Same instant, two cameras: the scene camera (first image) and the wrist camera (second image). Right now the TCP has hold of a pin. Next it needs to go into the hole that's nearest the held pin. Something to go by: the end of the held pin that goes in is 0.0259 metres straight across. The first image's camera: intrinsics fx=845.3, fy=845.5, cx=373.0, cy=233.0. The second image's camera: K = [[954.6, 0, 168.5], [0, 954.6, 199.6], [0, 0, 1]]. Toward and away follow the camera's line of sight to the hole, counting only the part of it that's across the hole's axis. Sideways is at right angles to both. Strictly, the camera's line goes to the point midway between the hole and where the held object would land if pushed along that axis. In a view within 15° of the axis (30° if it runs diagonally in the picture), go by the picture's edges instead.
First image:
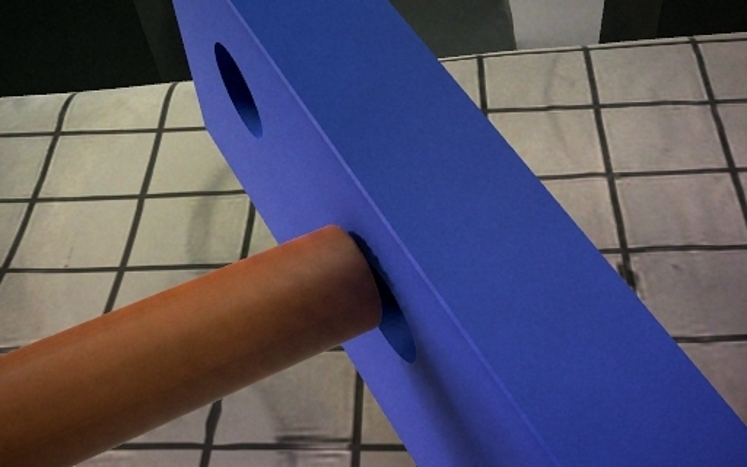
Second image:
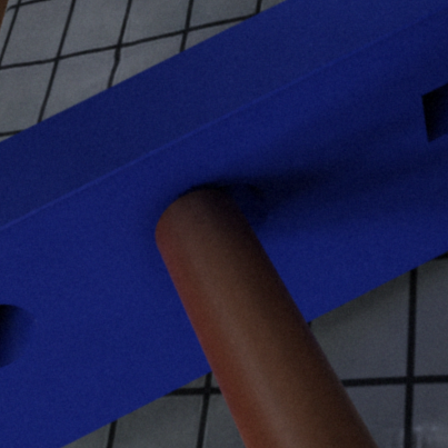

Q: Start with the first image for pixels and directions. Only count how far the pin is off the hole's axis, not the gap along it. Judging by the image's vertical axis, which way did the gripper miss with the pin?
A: Up
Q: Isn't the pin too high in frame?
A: Yes
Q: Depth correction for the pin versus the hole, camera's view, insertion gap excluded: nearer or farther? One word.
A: farther
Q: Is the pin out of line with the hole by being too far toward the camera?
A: Yes
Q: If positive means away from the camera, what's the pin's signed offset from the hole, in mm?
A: -3.5 mm
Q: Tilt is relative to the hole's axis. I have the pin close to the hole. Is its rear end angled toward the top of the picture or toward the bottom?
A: Top
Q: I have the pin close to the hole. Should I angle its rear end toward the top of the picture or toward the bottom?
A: Bottom
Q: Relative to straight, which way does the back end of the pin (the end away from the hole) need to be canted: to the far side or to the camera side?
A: Far side
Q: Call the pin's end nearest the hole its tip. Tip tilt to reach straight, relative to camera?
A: 5° toward the camera.
